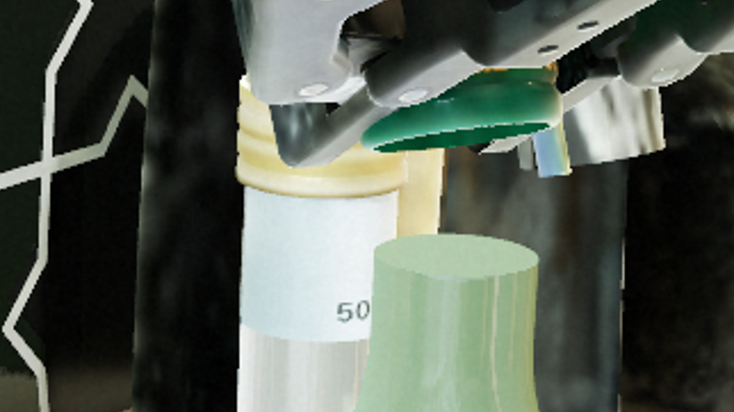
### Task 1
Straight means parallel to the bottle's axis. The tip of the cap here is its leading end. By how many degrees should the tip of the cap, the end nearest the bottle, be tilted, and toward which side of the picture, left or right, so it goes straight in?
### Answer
10° to the left
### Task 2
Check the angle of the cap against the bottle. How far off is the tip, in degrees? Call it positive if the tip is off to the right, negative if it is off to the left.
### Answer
+10°
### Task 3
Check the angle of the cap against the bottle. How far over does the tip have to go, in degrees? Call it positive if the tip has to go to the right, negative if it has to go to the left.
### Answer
-10°
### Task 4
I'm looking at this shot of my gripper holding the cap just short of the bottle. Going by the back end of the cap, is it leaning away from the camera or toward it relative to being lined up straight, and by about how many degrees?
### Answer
Away from the camera, 18°
